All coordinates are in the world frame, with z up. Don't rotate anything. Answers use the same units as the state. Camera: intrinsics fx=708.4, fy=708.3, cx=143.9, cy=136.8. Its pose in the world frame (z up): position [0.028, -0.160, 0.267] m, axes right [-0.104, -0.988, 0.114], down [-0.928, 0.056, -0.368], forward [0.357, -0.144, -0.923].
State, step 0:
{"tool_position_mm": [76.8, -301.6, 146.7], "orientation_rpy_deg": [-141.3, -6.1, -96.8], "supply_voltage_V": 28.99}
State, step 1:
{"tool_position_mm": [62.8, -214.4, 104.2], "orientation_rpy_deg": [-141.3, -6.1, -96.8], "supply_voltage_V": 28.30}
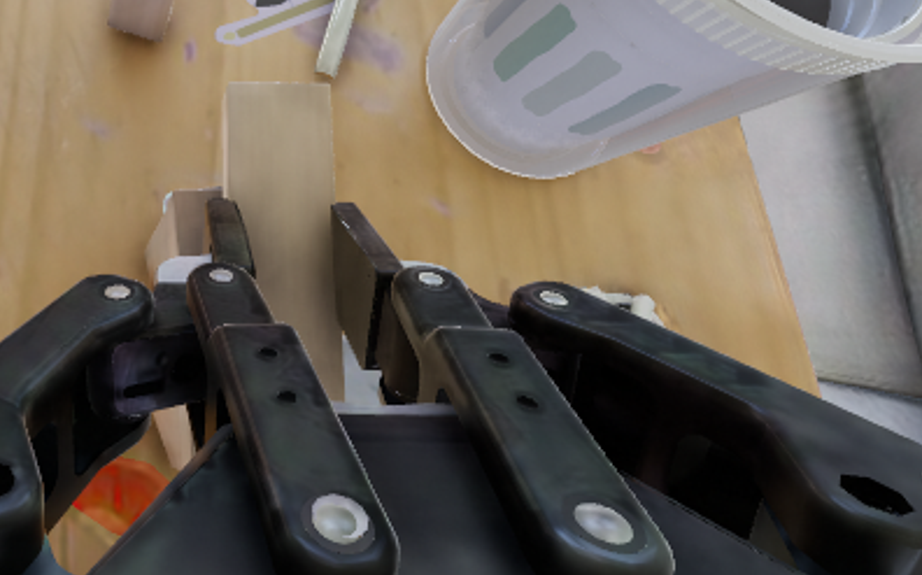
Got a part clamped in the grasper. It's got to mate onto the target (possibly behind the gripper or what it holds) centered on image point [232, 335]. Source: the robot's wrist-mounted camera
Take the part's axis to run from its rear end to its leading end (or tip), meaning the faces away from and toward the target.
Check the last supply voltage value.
28.30 V

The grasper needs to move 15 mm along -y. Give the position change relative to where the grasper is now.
[0.0, -15.0, 0.0]

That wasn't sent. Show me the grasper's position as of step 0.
[76.8, -301.6, 146.7]
